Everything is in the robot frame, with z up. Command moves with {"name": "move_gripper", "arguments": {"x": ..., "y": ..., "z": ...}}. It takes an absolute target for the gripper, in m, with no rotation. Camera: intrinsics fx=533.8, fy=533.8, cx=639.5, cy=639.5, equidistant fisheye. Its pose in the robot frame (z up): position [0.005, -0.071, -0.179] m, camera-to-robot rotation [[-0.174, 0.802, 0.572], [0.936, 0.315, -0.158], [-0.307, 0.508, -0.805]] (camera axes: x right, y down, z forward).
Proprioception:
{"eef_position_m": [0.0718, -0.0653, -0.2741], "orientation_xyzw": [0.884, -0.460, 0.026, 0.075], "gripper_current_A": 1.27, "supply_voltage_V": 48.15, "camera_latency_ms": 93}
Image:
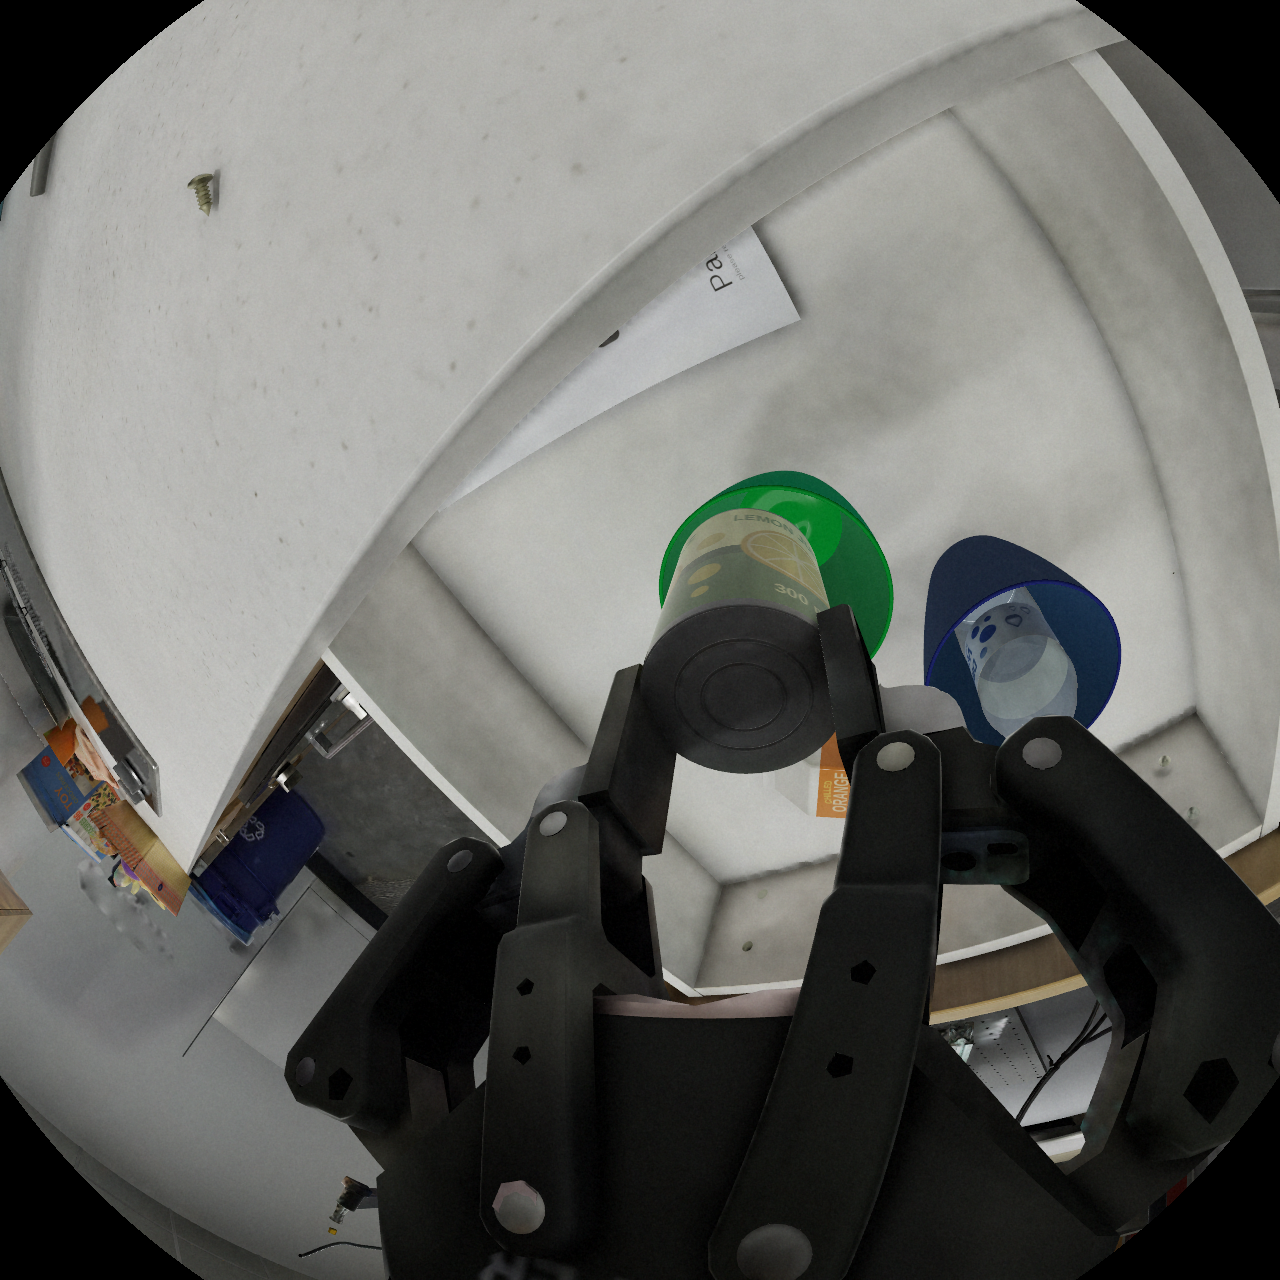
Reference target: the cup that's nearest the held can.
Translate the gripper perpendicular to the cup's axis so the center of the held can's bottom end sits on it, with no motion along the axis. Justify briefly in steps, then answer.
Now at [0.0718, -0.0653, -0.2741]
Move by [0.0104, 0.0109, 0.0000]
x: 0.0718 + 0.0104 = 0.0822
y: -0.0653 + 0.0109 = -0.0544
z: -0.2741 + 0.0000 = -0.2741
=> {"name": "move_gripper", "arguments": {"x": 0.0822, "y": -0.0544, "z": -0.2741}}
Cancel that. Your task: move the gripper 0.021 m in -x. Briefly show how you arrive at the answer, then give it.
Now at [0.0718, -0.0653, -0.2741]
Move by [-0.0210, 0.0000, 0.0000]
x: 0.0718 - 0.0210 = 0.0508
y: -0.0653 + 0.0000 = -0.0653
z: -0.2741 + 0.0000 = -0.2741
=> {"name": "move_gripper", "arguments": {"x": 0.0508, "y": -0.0653, "z": -0.2741}}
